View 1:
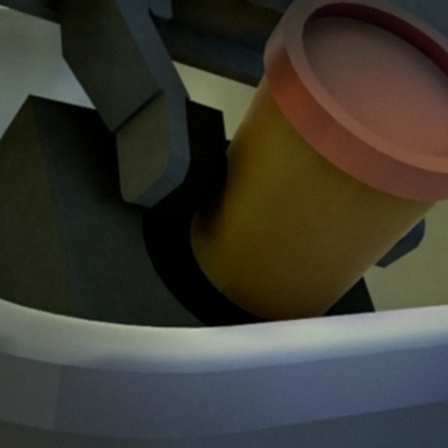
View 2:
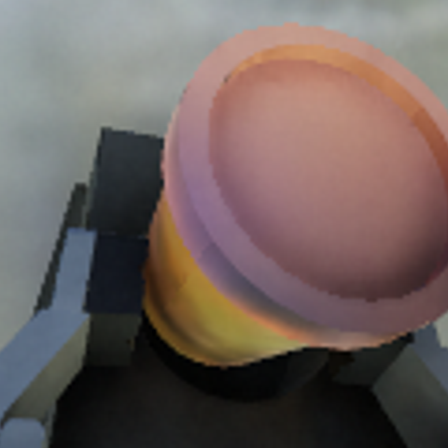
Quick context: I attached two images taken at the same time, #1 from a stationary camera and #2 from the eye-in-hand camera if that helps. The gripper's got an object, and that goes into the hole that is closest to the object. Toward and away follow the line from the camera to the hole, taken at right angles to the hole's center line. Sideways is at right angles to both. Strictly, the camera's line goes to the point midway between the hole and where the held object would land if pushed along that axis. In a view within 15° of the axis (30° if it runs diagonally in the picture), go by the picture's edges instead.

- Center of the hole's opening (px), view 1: [240, 260]
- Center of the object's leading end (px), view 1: [263, 258]
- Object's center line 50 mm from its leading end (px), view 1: [383, 96]
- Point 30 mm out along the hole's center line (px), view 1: [317, 169]
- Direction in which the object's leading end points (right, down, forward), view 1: [-0.45, 0.64, 0.62]
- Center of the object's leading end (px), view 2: [219, 278]
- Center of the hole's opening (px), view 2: [241, 281]
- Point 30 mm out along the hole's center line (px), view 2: [291, 221]
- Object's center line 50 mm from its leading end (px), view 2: [328, 169]
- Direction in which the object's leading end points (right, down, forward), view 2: [-0.35, 0.55, 0.76]
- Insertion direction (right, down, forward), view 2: [-0.30, 0.58, 0.76]
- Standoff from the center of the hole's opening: 1.3 mm
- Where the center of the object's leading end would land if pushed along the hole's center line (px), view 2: [218, 280]
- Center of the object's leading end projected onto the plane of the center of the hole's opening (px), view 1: [260, 262]

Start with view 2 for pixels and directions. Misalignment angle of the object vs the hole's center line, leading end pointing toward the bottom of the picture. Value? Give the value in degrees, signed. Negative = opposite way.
-1

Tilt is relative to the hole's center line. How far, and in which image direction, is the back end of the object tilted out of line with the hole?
3° to the right

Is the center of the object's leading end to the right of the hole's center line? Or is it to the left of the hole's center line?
Left

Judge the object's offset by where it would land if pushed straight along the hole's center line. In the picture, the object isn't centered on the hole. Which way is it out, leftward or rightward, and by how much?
Leftward, 5.2 mm
